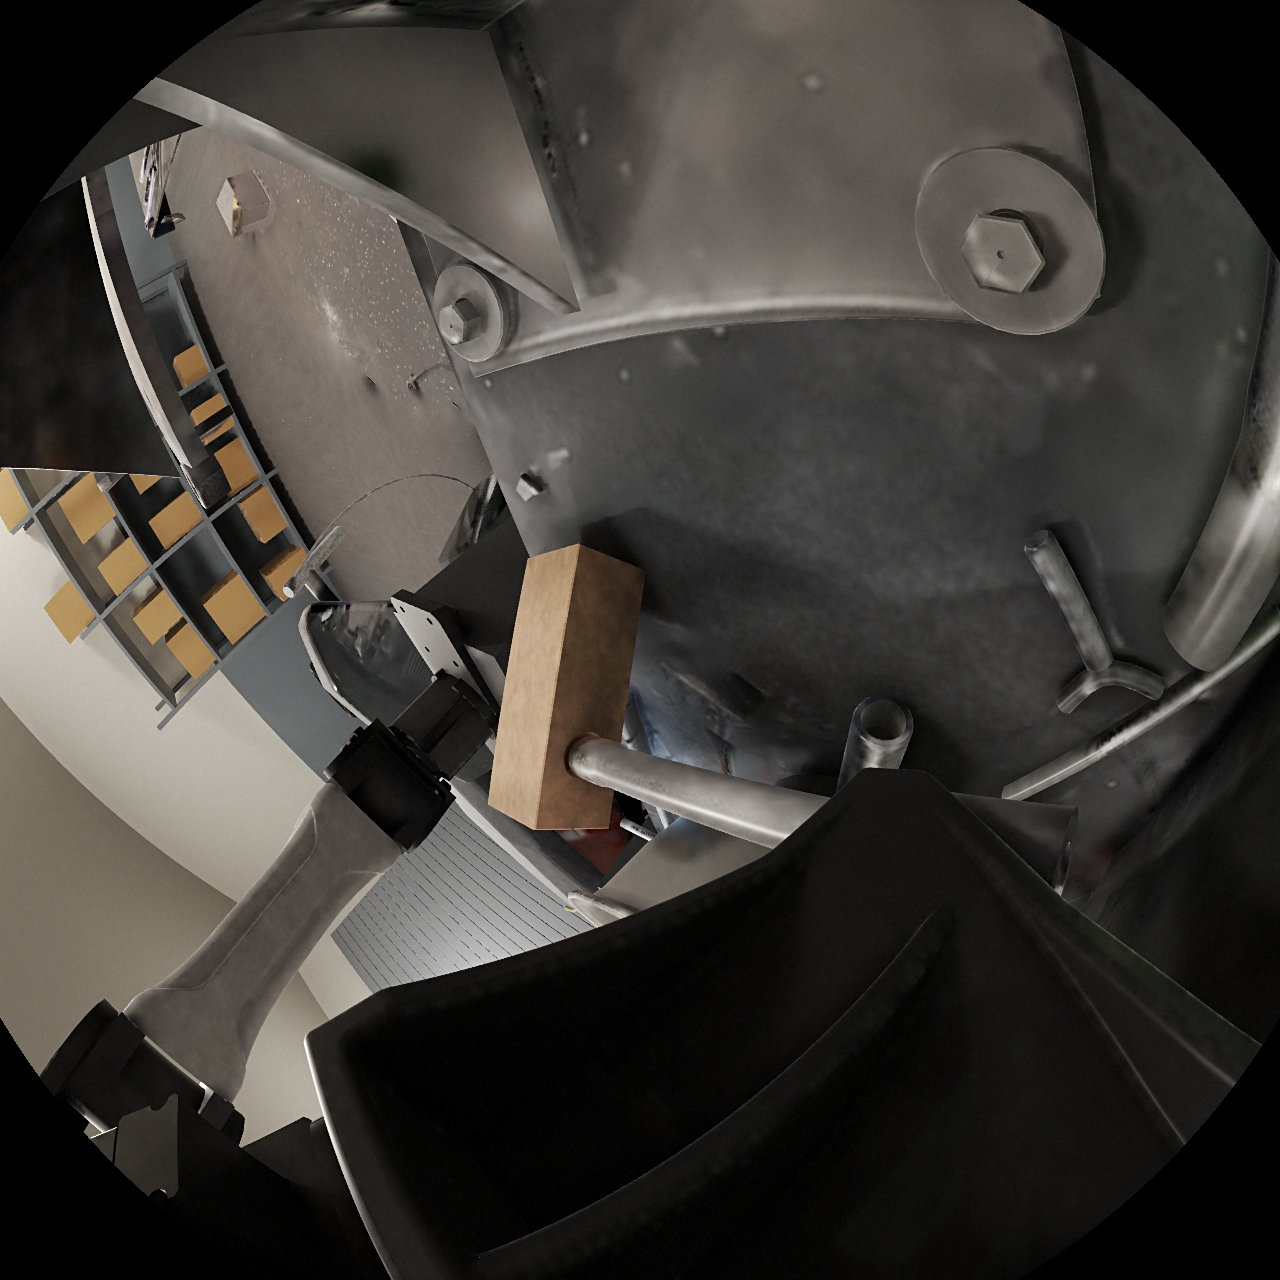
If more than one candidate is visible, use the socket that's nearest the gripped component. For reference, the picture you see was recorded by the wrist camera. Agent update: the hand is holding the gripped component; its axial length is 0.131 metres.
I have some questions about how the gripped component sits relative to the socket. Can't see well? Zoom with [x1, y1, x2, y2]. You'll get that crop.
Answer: [520, 620, 750, 850]
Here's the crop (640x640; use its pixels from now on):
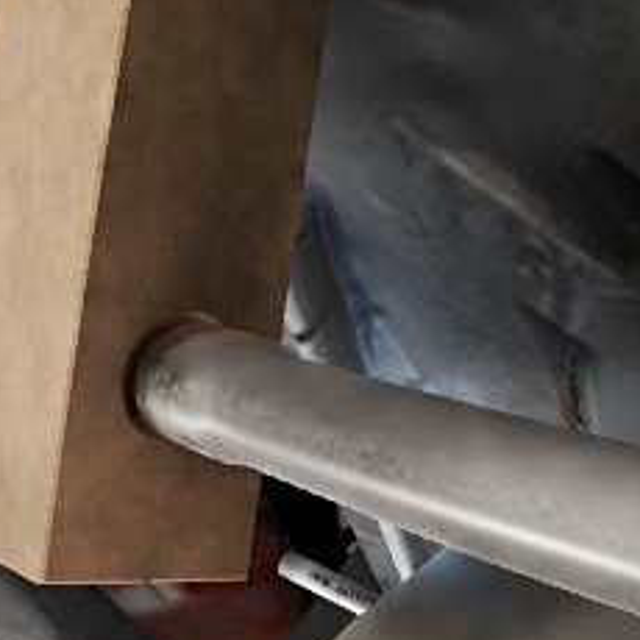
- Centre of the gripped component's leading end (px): (190, 379)
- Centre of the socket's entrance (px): (179, 376)
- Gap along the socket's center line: 2 mm
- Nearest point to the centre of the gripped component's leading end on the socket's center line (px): (191, 379)
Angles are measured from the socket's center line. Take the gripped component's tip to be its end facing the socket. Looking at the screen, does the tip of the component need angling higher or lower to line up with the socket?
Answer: Lower
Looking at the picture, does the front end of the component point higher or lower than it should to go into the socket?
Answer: higher
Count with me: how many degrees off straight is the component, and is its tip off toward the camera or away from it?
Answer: 9 degrees, away from the camera.
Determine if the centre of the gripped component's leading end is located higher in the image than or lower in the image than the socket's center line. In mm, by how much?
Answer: 0 mm
